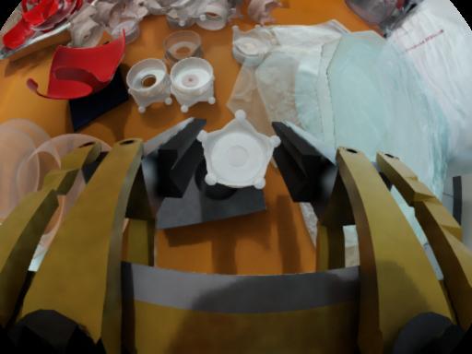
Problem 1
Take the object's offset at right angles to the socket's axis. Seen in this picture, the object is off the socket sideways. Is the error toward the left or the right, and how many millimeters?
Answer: Toward the right, 12.2 mm
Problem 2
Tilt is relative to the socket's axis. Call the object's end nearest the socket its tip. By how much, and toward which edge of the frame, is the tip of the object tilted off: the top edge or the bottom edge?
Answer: 5° toward the bottom edge
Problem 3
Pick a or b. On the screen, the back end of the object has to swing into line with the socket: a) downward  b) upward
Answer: a
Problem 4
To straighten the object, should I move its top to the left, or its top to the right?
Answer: Top to the right
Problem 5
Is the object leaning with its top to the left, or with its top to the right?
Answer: Top to the left
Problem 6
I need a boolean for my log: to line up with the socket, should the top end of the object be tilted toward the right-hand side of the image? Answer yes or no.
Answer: yes
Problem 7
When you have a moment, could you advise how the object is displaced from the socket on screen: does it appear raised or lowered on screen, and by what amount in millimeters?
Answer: Raised, 8.5 mm
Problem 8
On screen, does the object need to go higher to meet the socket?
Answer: No
